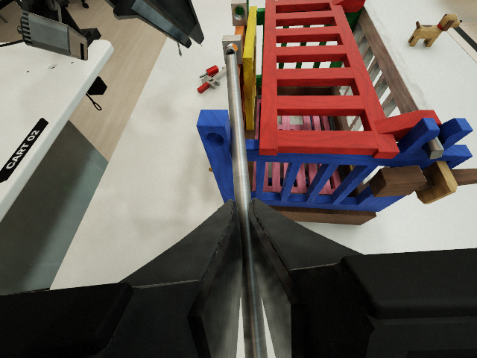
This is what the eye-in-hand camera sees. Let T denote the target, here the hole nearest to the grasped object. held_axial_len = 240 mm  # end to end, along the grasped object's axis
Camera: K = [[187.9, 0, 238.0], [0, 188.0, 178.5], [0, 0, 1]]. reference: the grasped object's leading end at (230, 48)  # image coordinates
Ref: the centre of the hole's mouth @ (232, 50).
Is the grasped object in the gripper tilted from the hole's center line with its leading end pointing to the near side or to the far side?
Near side
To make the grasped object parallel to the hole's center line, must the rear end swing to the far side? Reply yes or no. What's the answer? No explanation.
No
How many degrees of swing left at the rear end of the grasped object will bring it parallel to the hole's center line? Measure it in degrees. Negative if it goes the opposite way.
10
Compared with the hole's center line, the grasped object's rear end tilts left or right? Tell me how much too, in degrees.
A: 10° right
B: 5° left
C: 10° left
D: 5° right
A
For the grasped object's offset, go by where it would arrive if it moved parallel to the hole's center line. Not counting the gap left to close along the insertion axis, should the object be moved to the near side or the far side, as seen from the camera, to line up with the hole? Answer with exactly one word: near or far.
far
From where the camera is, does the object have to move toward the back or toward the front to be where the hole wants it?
back
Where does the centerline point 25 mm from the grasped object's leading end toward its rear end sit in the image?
(232, 71)
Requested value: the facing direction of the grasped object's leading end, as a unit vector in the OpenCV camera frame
[-0.07, -0.91, 0.42]
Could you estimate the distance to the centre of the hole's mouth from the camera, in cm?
17.5 cm
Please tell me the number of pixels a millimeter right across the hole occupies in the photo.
1.3
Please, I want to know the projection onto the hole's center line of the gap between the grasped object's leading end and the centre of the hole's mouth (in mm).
4.0
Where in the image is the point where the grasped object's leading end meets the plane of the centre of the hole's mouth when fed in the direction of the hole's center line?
(230, 45)
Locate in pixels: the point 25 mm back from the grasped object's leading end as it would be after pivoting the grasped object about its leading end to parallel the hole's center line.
(226, 68)
